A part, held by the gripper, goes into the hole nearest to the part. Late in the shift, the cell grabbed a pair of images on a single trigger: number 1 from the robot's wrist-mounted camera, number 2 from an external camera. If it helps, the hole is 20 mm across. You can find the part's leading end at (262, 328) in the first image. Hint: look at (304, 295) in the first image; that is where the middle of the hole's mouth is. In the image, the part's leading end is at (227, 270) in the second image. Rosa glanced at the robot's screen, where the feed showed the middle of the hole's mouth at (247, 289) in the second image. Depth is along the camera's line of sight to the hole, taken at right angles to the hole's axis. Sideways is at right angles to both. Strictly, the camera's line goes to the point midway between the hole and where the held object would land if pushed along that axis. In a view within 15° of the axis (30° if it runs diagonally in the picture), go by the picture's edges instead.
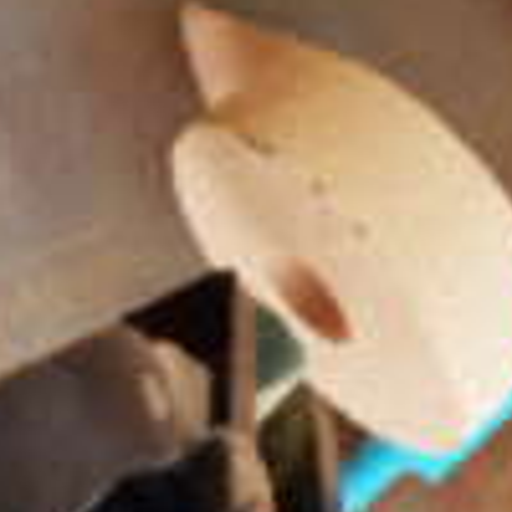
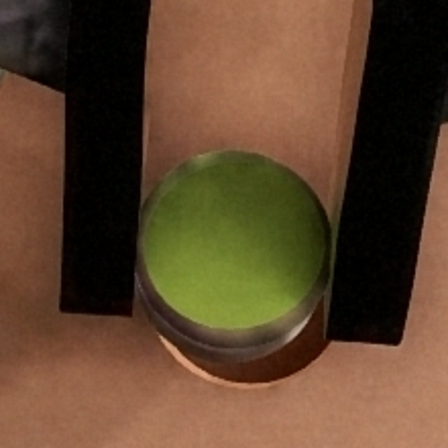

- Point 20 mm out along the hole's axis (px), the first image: (212, 376)
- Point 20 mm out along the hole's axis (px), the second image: (241, 291)
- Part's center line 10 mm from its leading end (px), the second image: (230, 258)
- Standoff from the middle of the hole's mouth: 9.7 mm
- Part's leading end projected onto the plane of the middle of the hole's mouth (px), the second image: (230, 269)
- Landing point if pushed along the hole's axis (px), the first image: (306, 289)

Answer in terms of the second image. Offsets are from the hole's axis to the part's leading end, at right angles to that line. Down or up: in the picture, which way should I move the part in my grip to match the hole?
down

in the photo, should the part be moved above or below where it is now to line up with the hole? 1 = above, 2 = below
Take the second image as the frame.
2

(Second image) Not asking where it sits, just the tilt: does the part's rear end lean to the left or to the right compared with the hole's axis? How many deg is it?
4° right

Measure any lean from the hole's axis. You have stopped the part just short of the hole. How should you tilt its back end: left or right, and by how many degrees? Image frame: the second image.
Left, 4°

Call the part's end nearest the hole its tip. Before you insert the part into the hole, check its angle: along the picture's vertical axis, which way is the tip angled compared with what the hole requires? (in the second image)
Down

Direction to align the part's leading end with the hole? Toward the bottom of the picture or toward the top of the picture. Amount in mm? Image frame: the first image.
0.5 mm down

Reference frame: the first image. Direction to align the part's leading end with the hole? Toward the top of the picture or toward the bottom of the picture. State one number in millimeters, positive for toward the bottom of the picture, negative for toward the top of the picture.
0.5
